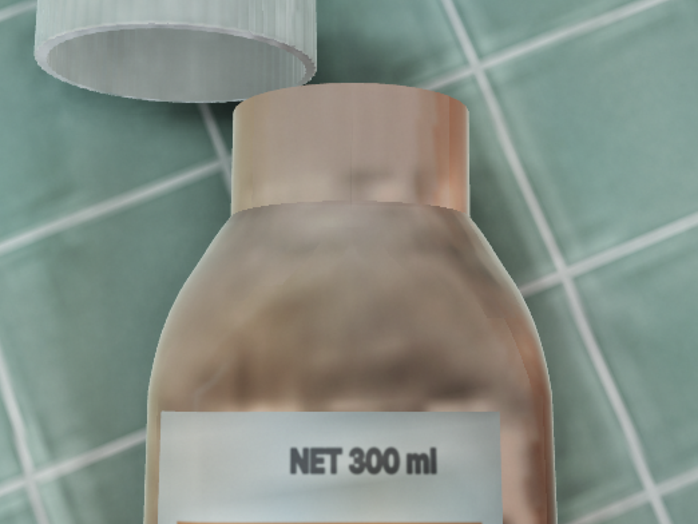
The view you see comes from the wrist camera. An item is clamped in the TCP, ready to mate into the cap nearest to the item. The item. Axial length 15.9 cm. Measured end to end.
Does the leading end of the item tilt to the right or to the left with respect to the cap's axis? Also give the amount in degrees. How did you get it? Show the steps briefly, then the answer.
Leading end at (350, 116)
50 mm back along its center line: (349, 464)
If it were straight, that would be at (351, 463)
The difference has a component of 2.5 px to the left
At about 7.11 px/mm, that's 2.5 / 7.11 = 0.4 mm
Its rear end leans asin(0.4 / 50) = 0° that way
Answer: 0 degrees
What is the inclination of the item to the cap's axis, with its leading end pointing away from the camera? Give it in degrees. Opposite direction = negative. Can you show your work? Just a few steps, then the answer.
If it were straight, the item would be seen about 77° from end-on
It's seen about 75° from end-on
Its rear end leans 77 - 75 = 2° nearer to the camera, so its leading end points further from the camera
Answer: +2
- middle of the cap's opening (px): (178, 69)
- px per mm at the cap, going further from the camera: 2.0
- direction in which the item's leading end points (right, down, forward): [0.01, -0.99, 0.16]
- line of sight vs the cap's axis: 74 degrees
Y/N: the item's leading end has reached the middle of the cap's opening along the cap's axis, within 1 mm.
no
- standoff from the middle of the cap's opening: 7.1 mm
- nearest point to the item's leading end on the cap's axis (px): (177, 115)
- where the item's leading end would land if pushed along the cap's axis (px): (350, 70)
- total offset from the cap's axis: 25.5 mm
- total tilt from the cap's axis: 1 degree
